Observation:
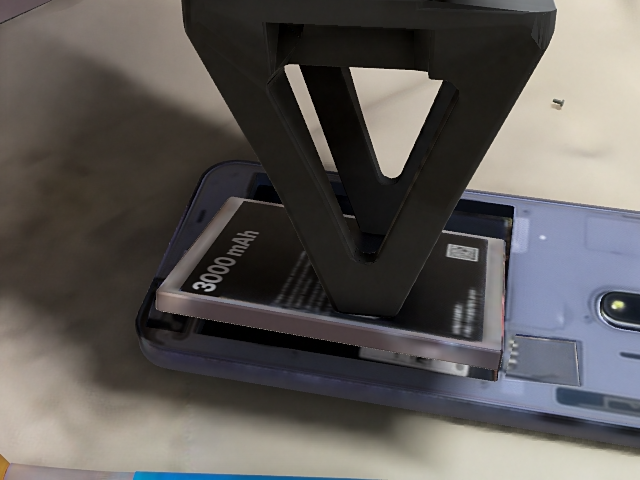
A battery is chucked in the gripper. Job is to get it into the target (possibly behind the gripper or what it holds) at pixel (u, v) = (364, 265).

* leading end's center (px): (345, 280)
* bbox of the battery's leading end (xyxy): [154, 211, 502, 372]
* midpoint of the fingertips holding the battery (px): (376, 270)
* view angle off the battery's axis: 63°
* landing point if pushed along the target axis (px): (344, 318)
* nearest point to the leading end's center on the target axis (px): (365, 226)
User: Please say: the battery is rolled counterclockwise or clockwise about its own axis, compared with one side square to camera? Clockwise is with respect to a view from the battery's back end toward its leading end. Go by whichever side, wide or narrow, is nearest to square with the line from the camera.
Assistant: clockwise
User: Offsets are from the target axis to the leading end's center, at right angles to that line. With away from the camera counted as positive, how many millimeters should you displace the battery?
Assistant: 20 mm
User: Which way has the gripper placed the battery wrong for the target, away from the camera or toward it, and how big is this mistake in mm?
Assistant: Toward the camera, 20 mm.
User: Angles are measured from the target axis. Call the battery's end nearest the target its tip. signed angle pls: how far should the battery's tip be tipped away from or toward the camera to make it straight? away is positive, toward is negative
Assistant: +21°
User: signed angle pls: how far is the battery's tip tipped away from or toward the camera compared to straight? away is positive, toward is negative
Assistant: -21°
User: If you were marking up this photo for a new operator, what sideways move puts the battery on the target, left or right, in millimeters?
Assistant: Right, 5 mm
